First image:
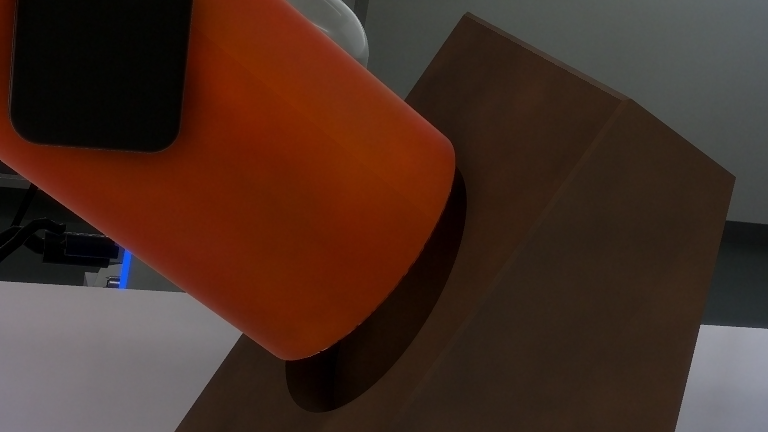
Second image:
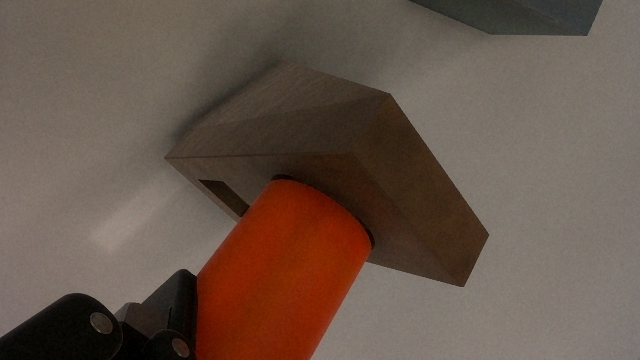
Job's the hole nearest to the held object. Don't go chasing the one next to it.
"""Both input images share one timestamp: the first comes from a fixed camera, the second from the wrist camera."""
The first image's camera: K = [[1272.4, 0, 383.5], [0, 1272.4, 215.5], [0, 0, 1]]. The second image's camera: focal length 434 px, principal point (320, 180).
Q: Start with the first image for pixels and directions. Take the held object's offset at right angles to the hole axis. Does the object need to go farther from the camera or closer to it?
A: Closer to the camera, by 1.7 mm.

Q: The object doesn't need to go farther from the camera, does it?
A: No, it doesn't.

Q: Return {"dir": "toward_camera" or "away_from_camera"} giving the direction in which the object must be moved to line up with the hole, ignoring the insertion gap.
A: {"dir": "toward_camera"}

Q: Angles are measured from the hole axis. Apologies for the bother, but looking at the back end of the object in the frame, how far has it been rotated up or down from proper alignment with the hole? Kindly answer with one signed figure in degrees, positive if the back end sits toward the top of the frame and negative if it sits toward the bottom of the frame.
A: +6°

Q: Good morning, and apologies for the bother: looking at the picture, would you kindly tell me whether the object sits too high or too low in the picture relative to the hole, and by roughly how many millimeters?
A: Too high, by 4.1 mm

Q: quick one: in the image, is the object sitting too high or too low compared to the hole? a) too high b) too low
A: a

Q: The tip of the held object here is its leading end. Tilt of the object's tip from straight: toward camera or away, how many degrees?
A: Toward, 2°

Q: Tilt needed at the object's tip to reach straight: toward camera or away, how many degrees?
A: Away, 2°
